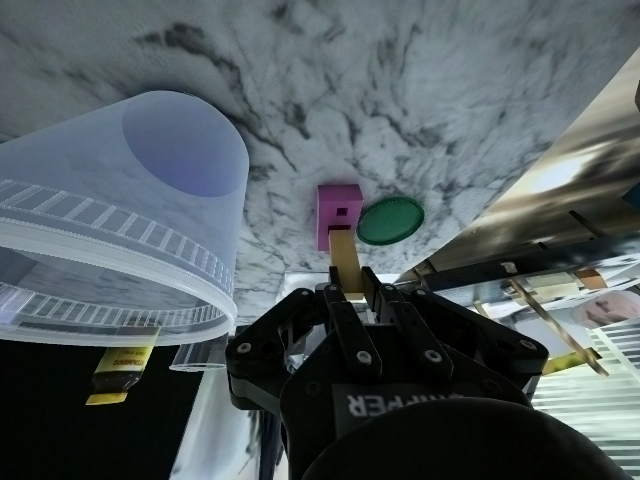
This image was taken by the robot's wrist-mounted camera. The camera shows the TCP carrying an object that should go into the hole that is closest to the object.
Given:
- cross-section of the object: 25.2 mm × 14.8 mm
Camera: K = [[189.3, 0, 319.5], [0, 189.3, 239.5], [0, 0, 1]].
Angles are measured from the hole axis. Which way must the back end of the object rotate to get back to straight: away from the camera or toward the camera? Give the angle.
Away from the camera, 3°
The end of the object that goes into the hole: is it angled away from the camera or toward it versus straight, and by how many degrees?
Away from the camera, 3°
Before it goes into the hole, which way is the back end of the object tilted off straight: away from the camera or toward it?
The back end is tilted 3° toward the camera.
